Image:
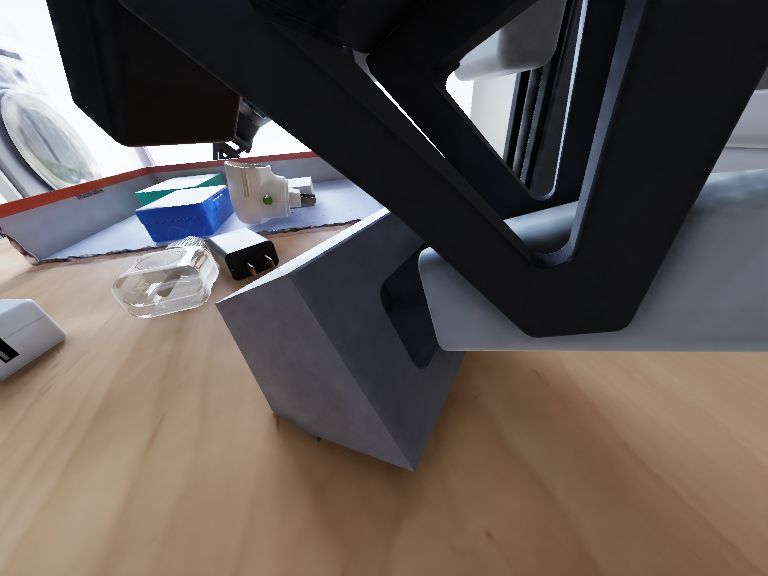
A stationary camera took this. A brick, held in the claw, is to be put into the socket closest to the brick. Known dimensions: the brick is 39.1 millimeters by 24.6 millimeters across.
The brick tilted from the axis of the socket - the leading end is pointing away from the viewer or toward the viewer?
toward
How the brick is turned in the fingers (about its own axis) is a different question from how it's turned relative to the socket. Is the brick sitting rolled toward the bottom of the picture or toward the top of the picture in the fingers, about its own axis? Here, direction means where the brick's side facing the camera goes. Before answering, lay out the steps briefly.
Across its leading end, its midline runs from x=442, y=239 to x=462, y=322
Square in the fingers, that would run from x=439, y=241 to x=464, y=318
So it's rolled about 11° toward the top of the picture
=> up
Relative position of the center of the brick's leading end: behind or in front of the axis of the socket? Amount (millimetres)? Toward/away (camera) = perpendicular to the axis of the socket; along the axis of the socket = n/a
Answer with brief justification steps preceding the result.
Leading end at x=452, y=282, socket at x=431, y=292
Gap along the axis ≈ 5.5 mm
Pushed straight in, it lands at x=435, y=285
Its miss has a component of 5.1 px away from the viewer
Scale that way ≈ 1.77 px/mm
Offset = 5.1 / 1.77 = 2.9 mm
=> behind, 2.9 mm
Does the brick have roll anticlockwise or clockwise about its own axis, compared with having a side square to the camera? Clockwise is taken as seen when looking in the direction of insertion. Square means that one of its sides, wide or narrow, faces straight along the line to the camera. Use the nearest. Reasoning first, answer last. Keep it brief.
Across its leading end, its midline runs from x=442, y=239 to x=462, y=322
Square to the camera, that would run from x=446, y=239 to x=459, y=325
So it's rolled about 14° anticlockwise
=> anticlockwise
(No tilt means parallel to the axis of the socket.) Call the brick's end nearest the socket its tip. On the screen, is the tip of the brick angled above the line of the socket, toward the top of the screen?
Yes
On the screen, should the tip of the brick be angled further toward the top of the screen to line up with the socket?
No
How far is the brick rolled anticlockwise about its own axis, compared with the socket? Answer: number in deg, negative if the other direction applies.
-11
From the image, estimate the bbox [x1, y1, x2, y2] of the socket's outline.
[374, 227, 467, 377]
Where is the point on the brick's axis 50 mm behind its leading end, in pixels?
x=732, y=240
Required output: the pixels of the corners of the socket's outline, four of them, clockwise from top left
x=374, y=290, x=439, y=227, x=467, y=293, x=421, y=377
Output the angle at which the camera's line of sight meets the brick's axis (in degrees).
70°
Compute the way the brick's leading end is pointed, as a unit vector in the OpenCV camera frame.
[-0.82, 0.13, 0.56]
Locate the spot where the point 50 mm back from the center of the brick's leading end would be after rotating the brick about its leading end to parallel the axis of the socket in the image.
x=746, y=223
